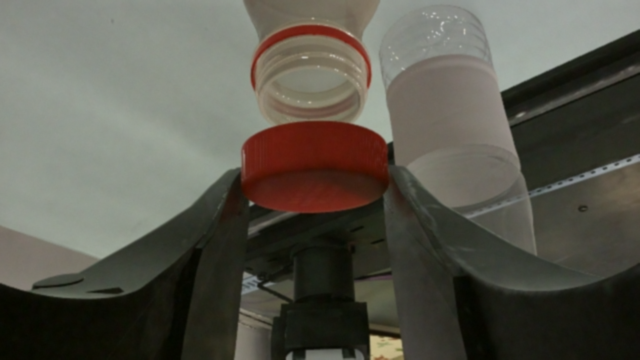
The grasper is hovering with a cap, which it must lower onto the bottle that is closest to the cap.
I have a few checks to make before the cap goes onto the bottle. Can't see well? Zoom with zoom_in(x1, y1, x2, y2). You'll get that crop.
zoom_in(170, 0, 520, 350)
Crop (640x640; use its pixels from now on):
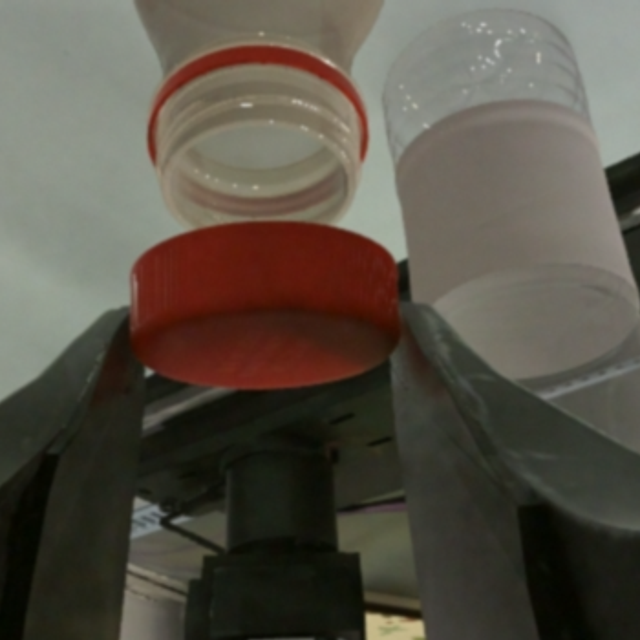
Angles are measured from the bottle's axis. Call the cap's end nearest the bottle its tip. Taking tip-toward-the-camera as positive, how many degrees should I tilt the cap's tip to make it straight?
-13.5 degrees
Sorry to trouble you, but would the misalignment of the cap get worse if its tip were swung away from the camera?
No
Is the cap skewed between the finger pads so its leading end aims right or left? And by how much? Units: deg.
0.5 deg left
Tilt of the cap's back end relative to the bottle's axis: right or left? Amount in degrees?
0.7 deg right
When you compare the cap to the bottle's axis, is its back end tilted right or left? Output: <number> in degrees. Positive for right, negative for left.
0.7
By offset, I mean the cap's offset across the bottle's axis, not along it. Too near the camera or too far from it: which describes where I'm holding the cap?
Too near the camera.
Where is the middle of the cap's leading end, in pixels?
(263, 279)
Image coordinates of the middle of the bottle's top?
(258, 191)
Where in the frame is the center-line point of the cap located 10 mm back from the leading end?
(265, 341)
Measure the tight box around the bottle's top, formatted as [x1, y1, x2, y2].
[161, 120, 356, 251]
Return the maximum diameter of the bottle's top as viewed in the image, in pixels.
195
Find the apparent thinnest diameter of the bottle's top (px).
130
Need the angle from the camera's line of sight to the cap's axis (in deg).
67.3
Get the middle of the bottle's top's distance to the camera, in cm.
16.5 cm
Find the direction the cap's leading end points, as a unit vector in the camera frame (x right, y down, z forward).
[-0.03, -0.94, 0.34]
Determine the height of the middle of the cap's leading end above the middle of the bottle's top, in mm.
26.4
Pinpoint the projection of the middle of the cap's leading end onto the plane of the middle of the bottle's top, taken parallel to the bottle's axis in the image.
(261, 151)
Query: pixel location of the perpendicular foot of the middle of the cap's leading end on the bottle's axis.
(260, 316)
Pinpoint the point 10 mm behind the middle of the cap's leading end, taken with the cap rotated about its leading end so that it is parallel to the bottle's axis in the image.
(264, 334)
